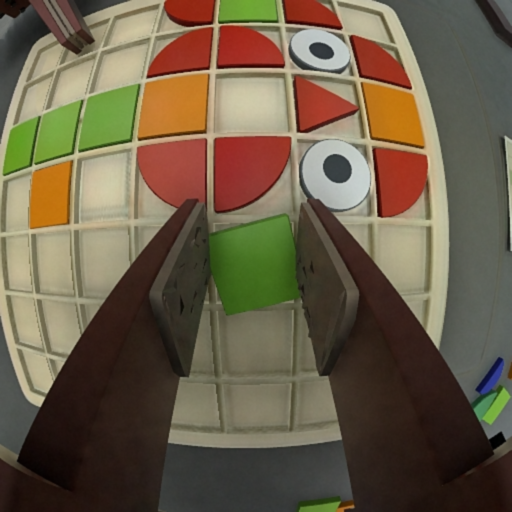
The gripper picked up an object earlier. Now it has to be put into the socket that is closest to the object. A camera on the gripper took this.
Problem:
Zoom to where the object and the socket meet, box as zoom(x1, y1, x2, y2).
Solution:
zoom(130, 190, 310, 370)
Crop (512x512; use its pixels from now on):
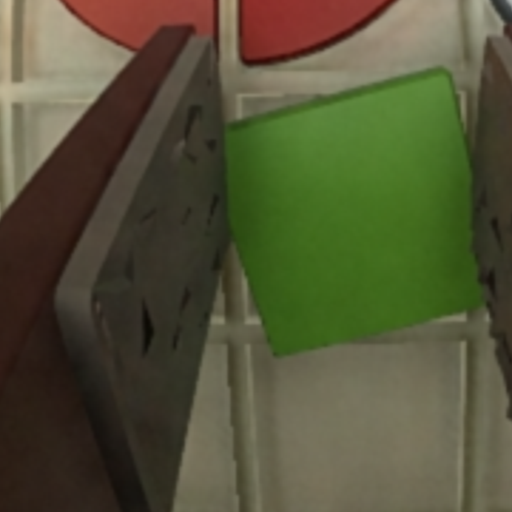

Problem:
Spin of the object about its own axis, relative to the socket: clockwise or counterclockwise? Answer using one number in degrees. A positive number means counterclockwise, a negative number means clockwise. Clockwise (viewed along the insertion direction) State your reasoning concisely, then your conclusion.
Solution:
Across its leading end, its midline runs from (242, 240) to (472, 180)
Matched to the socket, that would run from (237, 212) to (475, 209)
So it's rolled about 14° counterclockwise
So: 14

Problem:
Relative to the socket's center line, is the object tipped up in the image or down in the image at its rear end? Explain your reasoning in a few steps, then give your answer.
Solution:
Leading end at (356, 211)
10 mm back along its center line: (357, 241)
If it were straight, that would be at (357, 221)
The difference has a component of 20.0 px down in the image
At about 10.43 px/mm, that's 20.0 / 10.43 = 1.9 mm
Its rear end leans asin(1.9 / 10) = 11° that way, so its leading end points up in the image
So: down

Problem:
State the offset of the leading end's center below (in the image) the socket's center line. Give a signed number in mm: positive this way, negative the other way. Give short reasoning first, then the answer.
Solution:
Leading end at (356, 211), socket at (353, 209)
Gap along the axis ≈ 3.5 mm
Pushed straight in, it lands at (356, 208)
Its miss has a component of 1.6 px up in the image
Scale that way ≈ 8.76 px/mm
Offset = 1.6 / 8.76 = 0.2 mm
So: -0.2

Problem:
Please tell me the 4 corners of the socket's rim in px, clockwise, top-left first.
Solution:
(236, 93), (466, 90), (467, 321), (242, 325)

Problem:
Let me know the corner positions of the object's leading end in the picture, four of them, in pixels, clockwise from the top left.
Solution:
(207, 128), (444, 64), (495, 287), (277, 342)

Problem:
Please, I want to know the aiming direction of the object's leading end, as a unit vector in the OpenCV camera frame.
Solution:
[-0.02, -0.25, 0.97]

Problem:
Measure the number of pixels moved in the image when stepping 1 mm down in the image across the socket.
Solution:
8.8
